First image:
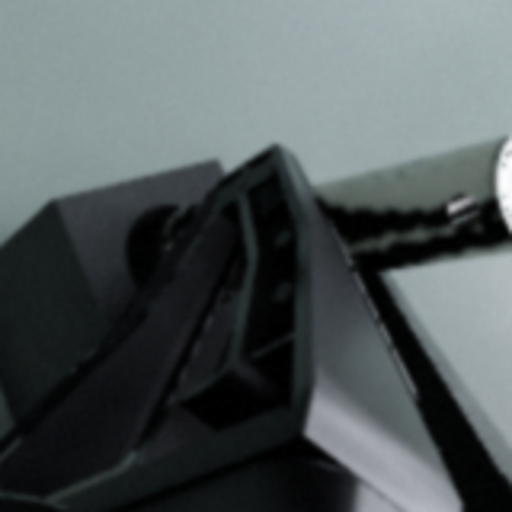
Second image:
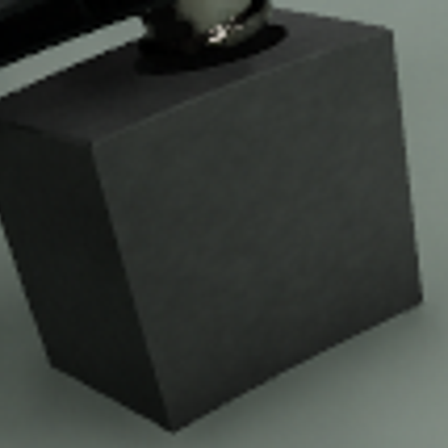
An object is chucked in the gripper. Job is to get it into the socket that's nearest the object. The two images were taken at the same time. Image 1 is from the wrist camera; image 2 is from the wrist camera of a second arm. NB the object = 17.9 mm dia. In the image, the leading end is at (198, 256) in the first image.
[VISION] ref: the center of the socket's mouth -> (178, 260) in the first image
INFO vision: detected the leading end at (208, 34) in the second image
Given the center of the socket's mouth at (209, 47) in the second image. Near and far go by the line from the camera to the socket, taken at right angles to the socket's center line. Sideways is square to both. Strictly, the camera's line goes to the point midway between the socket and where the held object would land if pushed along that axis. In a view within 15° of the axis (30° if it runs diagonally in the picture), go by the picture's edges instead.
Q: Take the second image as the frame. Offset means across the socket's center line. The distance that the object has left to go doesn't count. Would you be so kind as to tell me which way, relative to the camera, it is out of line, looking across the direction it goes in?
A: Toward the camera
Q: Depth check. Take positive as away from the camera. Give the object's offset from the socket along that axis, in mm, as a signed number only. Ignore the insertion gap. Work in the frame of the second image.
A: -2
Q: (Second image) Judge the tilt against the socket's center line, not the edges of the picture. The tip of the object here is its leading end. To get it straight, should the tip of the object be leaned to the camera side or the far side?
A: Lean it 7° to the camera side.
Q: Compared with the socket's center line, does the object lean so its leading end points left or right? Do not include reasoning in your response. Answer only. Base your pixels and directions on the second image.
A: Right
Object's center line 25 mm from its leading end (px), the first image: (300, 236)
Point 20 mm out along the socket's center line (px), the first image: (245, 219)
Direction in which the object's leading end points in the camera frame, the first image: [-0.62, 0.10, 0.78]
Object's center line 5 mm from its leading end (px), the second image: (196, 6)
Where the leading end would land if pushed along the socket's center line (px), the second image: (212, 51)
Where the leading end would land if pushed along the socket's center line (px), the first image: (189, 262)
